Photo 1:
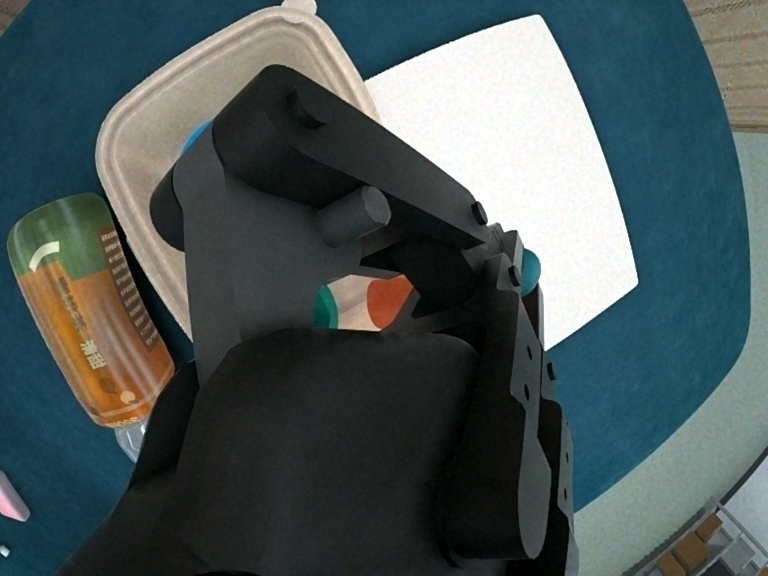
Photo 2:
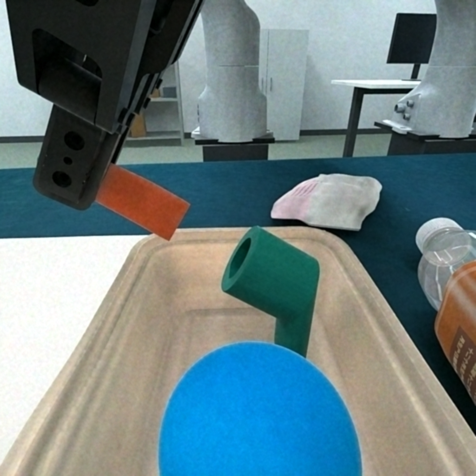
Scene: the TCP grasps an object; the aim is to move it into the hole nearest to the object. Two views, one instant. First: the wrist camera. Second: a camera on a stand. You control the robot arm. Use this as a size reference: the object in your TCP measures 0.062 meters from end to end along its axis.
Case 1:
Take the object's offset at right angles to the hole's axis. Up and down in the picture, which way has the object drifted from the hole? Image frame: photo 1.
Down

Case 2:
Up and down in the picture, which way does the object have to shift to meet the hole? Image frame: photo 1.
Up

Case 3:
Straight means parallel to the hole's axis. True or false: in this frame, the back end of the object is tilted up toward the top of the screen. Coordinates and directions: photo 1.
False

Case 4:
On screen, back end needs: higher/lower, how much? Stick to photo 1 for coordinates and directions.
Higher, 2°

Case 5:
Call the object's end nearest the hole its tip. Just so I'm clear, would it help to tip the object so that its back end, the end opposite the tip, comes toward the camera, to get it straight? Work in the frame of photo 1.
Yes
